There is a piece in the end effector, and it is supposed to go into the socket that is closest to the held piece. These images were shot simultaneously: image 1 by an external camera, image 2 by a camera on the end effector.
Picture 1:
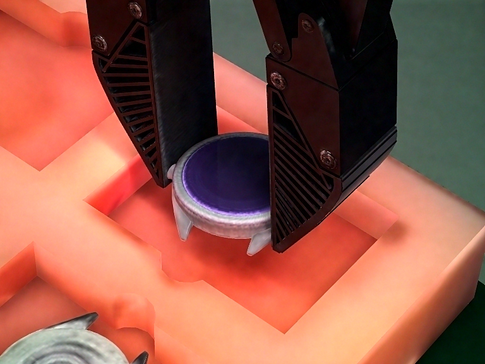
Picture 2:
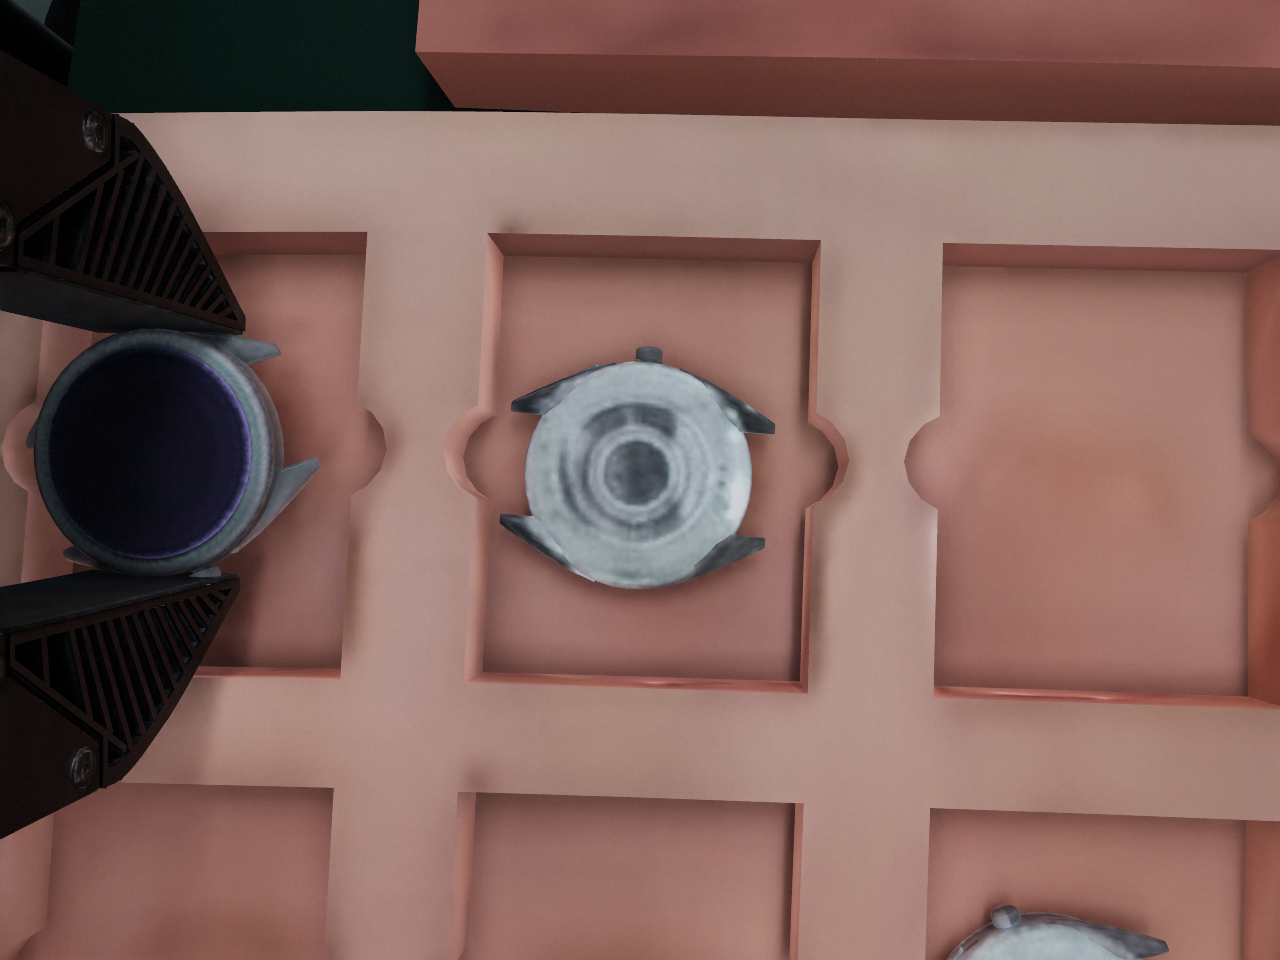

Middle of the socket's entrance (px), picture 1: (241, 208)
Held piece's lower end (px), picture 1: (241, 198)
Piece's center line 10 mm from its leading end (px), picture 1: (241, 174)
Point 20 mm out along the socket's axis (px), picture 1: (242, 162)
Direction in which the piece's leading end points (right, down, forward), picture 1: [0.01, 0.74, 0.68]
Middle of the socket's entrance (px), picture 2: (192, 452)
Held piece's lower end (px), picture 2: (178, 453)
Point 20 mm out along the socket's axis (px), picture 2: (134, 442)
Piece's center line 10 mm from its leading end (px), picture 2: (147, 452)
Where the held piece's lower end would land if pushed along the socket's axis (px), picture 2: (187, 454)
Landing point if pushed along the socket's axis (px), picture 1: (241, 206)

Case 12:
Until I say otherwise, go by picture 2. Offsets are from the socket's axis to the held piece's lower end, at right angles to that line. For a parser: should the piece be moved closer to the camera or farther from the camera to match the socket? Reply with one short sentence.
It should be moved closer to the camera.

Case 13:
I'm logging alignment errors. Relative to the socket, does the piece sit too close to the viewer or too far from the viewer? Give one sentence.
It sits too far from the viewer.

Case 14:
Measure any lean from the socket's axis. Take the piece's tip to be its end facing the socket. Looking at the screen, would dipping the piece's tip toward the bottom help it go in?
Yes

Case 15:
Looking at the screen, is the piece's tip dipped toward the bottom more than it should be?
No

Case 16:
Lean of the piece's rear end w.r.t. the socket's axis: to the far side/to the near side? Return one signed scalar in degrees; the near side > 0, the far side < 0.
-0.8

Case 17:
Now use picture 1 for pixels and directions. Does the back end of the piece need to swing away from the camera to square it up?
No

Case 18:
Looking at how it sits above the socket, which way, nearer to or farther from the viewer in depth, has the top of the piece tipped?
Away from the viewer
